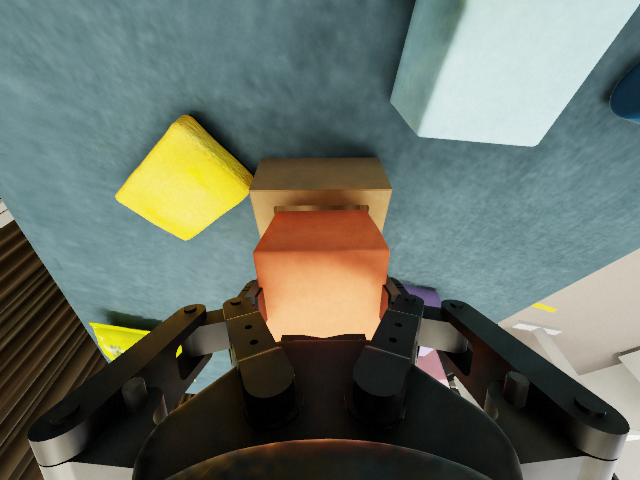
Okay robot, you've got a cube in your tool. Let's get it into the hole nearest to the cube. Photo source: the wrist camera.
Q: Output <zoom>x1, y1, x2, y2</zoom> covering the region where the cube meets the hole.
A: <zoom>180, 170, 440, 430</zoom>
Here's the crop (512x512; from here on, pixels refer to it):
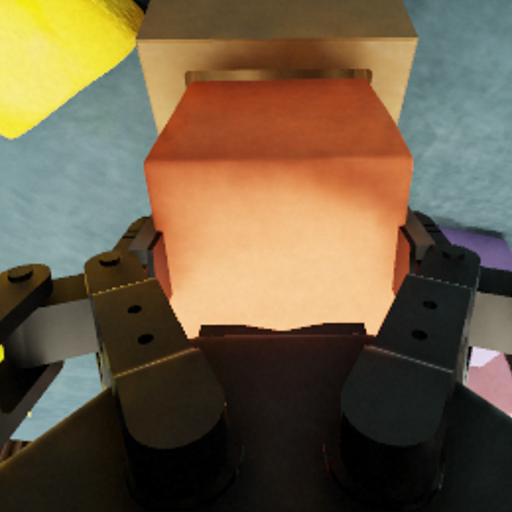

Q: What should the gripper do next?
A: Tilt the cube's tail end 19° away from the camera, pivoting on its leading end. Then slide it straight in.
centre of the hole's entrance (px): [278, 137]
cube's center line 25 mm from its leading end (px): [280, 187]
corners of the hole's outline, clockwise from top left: [182, 70], [373, 68], [352, 190], [203, 192]
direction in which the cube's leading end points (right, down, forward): [0.00, -0.41, 0.91]
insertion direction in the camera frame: [-0.01, -0.69, 0.72]
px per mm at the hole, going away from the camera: 1.6
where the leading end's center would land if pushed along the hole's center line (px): [279, 137]
